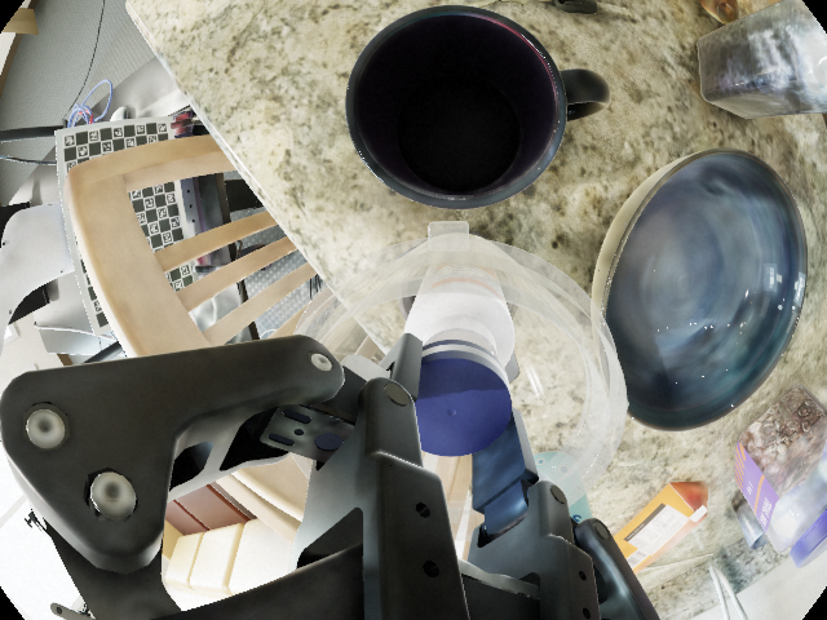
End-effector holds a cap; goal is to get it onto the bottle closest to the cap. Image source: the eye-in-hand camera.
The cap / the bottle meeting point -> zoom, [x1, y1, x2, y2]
[380, 310, 550, 480]
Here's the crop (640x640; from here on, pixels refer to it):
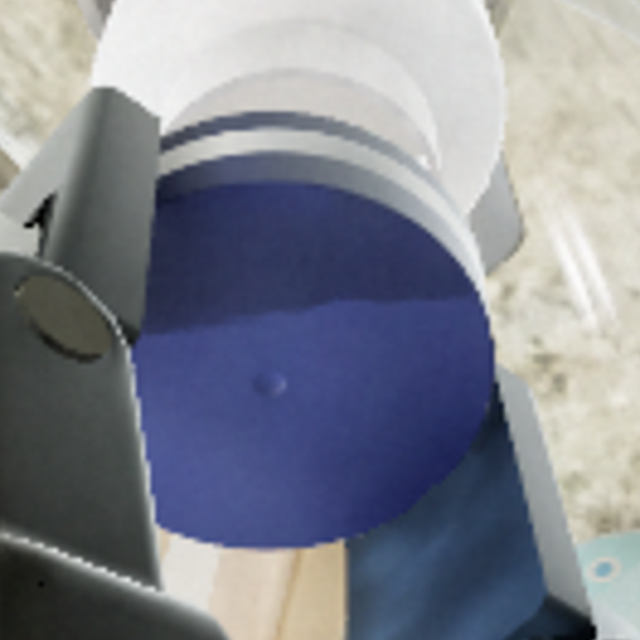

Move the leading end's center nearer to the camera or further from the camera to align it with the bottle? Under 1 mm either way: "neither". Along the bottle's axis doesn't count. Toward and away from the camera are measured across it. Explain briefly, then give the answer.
Leading end at [269, 304], bottle at [293, 206]
Gap along the axis ≈ 16.1 mm
Pushed straight on, it lands at [276, 217]
Its miss has a component of 12.2 px further from the camera
Scale that way ≈ 8.2 px/mm
Offset = 12.2 / 8.2 = 1.5 mm
Final answer: Nearer

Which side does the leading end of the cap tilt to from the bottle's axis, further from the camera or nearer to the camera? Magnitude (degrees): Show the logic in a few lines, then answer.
Leading end at [269, 304]
10 mm back along its center line: [269, 363]
If it were straight, that would be at [264, 369]
The difference has a component of 6.3 px nearer to the camera
At about 8.97 px/mm, that's 6.3 / 8.97 = 0.7 mm
Its rear end leans asin(0.7 / 10) = 4° that way, so its leading end points further from the camera
Final answer: Further, 4°

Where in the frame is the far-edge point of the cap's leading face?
[259, 471]

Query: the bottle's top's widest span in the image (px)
302 px

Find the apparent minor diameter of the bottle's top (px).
260 px

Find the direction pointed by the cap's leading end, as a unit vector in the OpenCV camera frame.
[0.10, -0.30, 0.95]

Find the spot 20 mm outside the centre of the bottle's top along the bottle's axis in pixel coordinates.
[287, 317]
